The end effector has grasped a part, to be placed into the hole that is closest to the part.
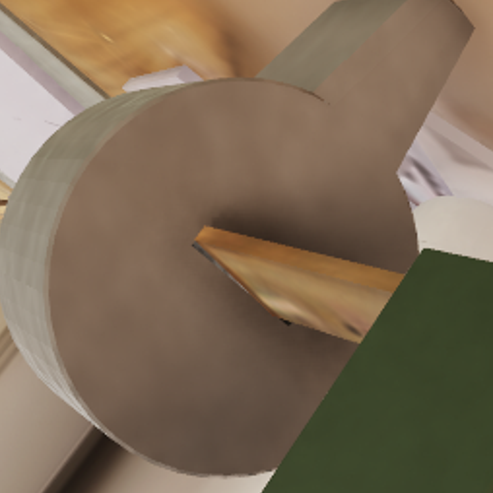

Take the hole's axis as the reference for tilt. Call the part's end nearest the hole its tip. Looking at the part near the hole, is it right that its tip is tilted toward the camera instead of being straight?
Yes

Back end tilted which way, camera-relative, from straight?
Away from the camera.

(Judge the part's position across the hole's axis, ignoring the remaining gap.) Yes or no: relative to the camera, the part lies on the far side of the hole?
No

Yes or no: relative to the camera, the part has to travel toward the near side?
No
